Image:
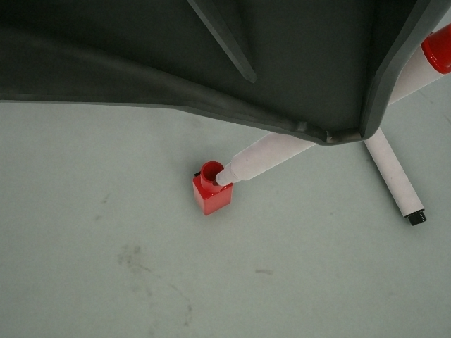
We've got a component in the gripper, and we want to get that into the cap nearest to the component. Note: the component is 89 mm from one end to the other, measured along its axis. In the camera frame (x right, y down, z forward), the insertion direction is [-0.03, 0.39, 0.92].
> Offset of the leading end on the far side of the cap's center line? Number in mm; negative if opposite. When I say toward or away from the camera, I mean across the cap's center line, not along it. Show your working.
Leading end at [214, 184], cap at [212, 172]
Gap along the axis ≈ 3.6 mm
Pushed straight in, it lands at [214, 187]
Its miss has a component of 15.4 px closer to the camera
Scale that way ≈ 2.51 px/mm
Offset = 15.4 / 2.51 = 6.1 mm
Answer: -6.1

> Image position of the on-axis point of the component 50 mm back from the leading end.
[311, 126]

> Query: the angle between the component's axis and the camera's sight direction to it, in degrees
36°

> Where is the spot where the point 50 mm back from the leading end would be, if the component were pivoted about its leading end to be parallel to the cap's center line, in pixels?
[214, 111]
